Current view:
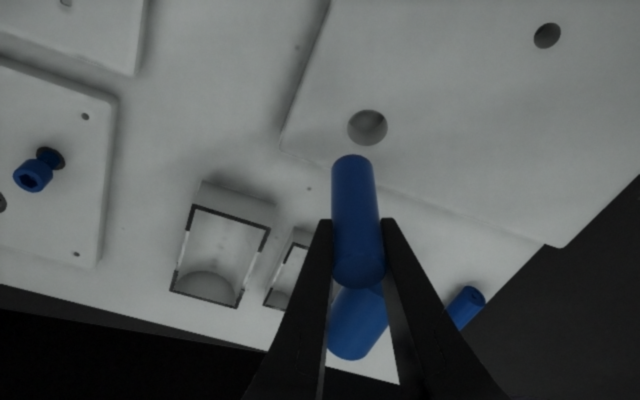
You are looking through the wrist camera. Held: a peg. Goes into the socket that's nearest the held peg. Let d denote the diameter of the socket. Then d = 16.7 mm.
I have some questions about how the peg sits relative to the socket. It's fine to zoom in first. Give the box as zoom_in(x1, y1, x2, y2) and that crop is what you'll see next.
zoom_in(190, 40, 470, 320)
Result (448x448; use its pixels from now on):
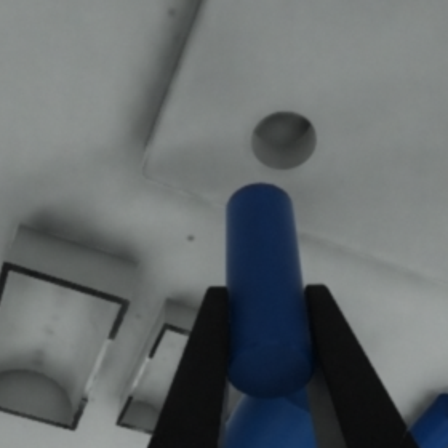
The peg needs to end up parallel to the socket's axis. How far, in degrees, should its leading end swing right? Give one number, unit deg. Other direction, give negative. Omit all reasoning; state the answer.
1
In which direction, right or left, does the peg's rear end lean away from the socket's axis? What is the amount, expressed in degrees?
right, 1 degree
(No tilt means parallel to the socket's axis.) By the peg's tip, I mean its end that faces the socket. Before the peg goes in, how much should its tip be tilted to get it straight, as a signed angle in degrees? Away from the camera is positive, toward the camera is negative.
+3°
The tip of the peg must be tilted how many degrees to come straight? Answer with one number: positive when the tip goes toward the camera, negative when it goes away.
-3°
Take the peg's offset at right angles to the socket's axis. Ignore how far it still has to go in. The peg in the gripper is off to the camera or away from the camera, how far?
Away from the camera, 4.1 mm.
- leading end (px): (259, 209)
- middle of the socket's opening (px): (283, 141)
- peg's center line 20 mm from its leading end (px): (263, 265)
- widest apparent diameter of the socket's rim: 65 px
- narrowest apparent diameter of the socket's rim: 57 px
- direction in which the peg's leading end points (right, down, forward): [0.01, -0.64, 0.77]
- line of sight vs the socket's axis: 28 degrees
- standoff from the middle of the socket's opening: 24.9 mm
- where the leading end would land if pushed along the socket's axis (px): (257, 157)
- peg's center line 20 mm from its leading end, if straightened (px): (261, 261)
